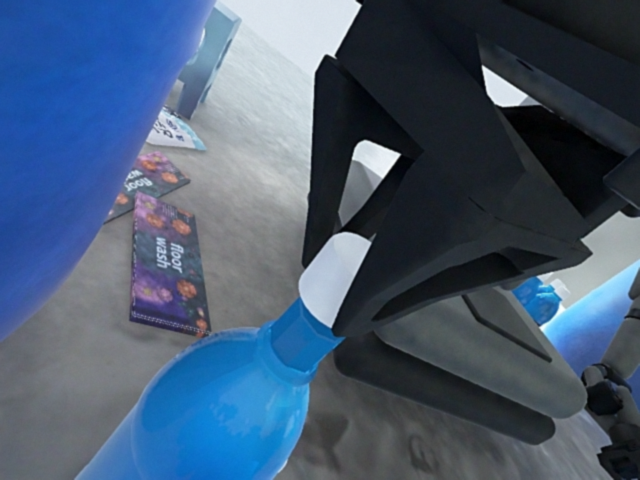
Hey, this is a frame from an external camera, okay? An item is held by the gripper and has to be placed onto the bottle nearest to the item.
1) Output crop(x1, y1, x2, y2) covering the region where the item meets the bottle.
crop(270, 250, 400, 380)
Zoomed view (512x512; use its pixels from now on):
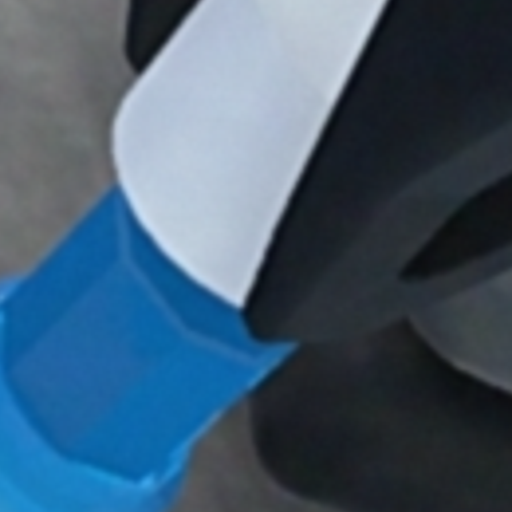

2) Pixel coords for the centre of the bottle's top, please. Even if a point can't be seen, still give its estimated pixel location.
(210, 262)

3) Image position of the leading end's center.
(242, 190)

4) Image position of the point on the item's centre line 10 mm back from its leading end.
(296, 130)

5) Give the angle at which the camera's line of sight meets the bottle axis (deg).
57

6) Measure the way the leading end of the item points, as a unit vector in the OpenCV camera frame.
[-0.52, 0.68, 0.51]

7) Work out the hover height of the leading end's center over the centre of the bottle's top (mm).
7

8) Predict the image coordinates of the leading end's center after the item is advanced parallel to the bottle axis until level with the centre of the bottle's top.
(202, 230)

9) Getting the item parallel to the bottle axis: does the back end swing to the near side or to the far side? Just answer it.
far side

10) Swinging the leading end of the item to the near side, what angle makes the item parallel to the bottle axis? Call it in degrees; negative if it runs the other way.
7

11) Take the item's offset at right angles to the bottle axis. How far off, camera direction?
3 mm too far from the camera.
